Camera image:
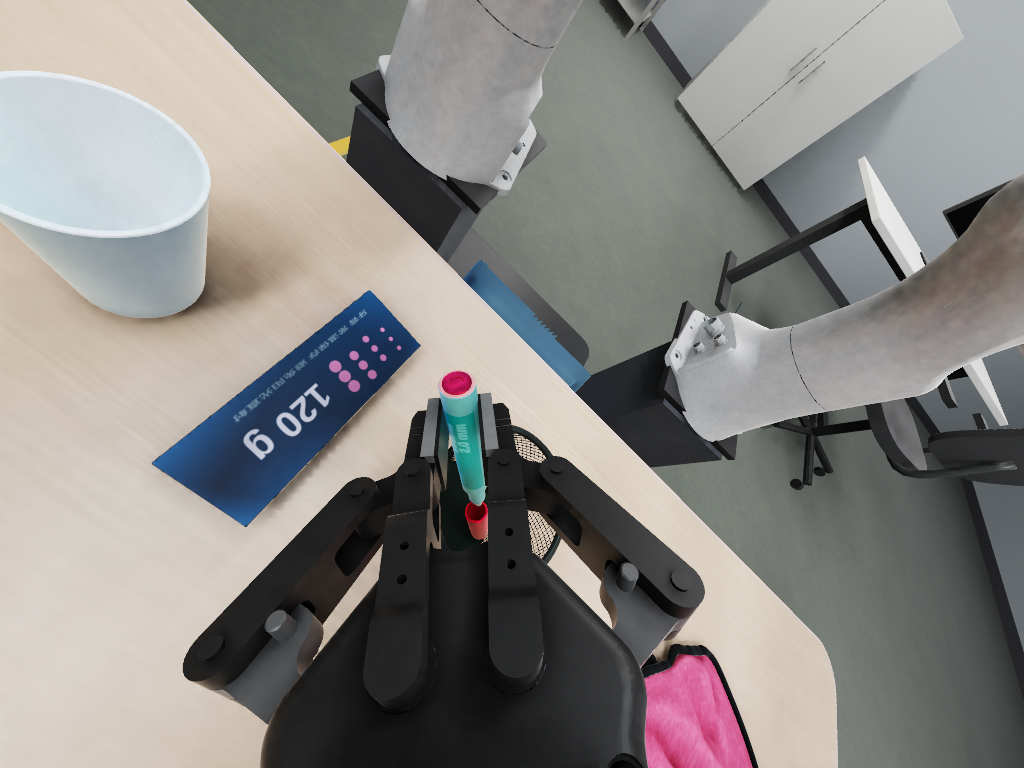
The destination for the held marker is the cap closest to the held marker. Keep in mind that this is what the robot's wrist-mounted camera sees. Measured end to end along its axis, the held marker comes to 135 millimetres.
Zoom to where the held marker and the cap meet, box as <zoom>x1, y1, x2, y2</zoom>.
<zoom>430, 460, 530, 560</zoom>
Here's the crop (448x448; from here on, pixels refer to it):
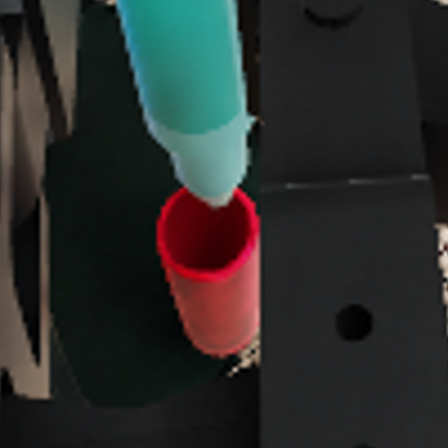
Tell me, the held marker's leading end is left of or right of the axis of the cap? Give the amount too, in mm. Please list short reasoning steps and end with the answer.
Leading end at (218, 198), cap at (207, 228)
Gap along the axis ≈ 6.8 mm
Pushed straight in, it lands at (220, 214)
Its miss has a component of 15.7 px right
Scale that way ≈ 6.24 px/mm
Offset = 15.7 / 6.24 = 2.5 mm
Answer: right, 2.5 mm
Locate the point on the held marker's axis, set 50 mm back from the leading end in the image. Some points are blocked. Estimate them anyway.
(193, 58)
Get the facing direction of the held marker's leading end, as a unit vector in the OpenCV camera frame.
[0.00, 0.64, 0.77]
